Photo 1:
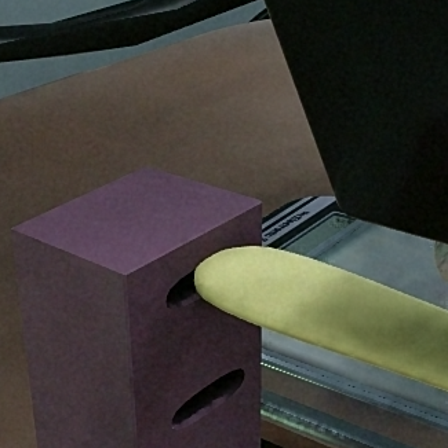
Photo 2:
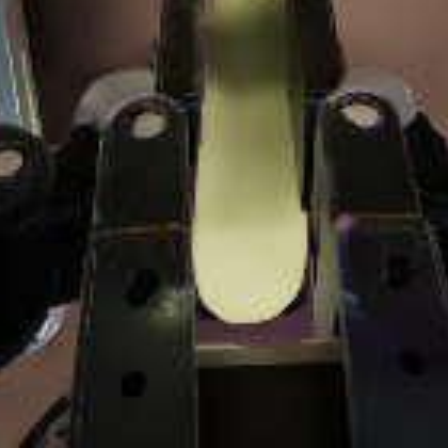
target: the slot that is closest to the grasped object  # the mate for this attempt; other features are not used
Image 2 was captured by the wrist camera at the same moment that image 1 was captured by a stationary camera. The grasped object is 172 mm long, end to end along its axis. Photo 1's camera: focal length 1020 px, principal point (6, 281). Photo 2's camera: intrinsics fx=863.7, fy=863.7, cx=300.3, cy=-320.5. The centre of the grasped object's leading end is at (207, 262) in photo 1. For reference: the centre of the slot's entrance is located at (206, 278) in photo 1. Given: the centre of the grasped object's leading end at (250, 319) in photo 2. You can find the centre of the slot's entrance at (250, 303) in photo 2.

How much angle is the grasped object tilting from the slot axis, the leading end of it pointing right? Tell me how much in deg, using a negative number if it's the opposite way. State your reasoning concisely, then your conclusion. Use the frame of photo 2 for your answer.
Leading end at (250, 319)
50 mm back along its center line: (251, 110)
If it were straight, that would be at (250, 111)
The difference has a component of 0.6 px right
At about 5.11 px/mm, that's 0.6 / 5.11 = 0.1 mm
Its rear end leans asin(0.1 / 50) = 0° that way
Answer: 0

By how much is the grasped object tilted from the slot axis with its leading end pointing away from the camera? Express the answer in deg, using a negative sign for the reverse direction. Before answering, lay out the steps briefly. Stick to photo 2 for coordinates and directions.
If it were straight, the grasped object would be seen about 41° from end-on
It's seen about 41° from end-on
Its rear end leans 41 - 41 = 0°
Answer: 0

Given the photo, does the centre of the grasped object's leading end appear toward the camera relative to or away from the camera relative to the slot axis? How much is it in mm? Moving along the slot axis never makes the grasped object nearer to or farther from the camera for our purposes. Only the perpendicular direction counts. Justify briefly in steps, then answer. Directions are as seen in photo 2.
Photo 2: leading end at (250, 319), slot at (250, 303)
Photo 1: leading end at (207, 262), slot at (206, 278)
Let g be the gap along the axis, d the offset away from photo 2's camera, and s the offset to the right in photo 2
s ≈ 0.0 mm
In photo 2 it looks -2.7 mm out along the axis: 0.66 g + 0.75 d = -2.7
In photo 1 it looks -3.2 mm across the axis (down is positive): 0.84 d + 0.54 s = -3.2
Solving: g = 0.2 mm, d = -3.8 mm
Answer: toward, 3.8 mm
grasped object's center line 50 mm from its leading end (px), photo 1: (439, 349)
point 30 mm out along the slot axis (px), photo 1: (334, 327)
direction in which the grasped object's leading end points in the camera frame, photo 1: [-0.64, -0.30, 0.71]
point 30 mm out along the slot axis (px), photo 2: (250, 183)
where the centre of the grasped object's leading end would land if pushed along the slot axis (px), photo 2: (250, 319)
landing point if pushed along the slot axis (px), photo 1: (206, 261)
